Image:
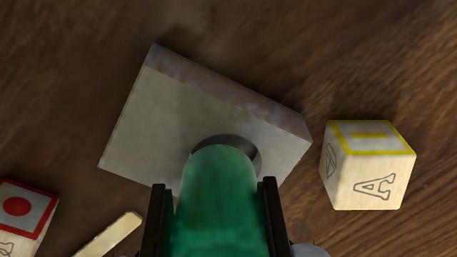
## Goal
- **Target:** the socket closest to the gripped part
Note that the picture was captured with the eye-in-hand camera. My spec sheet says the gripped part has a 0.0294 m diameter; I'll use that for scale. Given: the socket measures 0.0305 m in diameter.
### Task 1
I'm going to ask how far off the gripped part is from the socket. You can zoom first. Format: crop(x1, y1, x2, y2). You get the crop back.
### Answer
crop(80, 47, 290, 257)
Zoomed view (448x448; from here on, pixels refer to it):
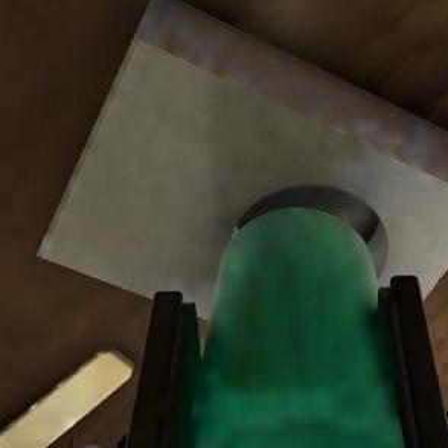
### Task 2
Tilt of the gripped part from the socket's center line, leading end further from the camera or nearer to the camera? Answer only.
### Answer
further
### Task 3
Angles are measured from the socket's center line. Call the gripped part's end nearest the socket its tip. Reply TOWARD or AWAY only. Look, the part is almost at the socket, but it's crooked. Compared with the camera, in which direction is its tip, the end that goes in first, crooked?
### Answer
AWAY
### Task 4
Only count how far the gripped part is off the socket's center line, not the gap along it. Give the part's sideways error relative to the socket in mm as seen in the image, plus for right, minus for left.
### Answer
-2.6 mm
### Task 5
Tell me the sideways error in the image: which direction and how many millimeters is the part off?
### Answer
Left, 2.6 mm
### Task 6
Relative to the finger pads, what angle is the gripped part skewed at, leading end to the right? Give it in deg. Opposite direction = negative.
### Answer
0
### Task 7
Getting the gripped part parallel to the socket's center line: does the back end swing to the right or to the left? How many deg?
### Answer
0°
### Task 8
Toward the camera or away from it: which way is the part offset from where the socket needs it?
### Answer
Away
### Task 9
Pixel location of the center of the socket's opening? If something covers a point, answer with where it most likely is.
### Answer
(309, 252)
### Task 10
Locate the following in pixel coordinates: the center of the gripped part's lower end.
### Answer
(296, 277)
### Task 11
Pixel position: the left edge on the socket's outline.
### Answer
(230, 254)
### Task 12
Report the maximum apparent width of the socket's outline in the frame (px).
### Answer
158 px
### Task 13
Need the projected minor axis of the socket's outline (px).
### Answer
128 px
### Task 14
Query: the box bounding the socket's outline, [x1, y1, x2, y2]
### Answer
[230, 184, 388, 312]
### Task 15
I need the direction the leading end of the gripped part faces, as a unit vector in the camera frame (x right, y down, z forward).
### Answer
[-0.03, -0.36, 0.93]
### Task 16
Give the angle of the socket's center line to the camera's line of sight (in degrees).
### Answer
36°
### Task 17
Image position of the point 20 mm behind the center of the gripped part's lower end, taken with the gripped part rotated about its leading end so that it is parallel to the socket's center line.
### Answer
(298, 351)
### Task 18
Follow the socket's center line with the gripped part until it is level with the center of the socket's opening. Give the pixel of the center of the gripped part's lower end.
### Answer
(296, 258)
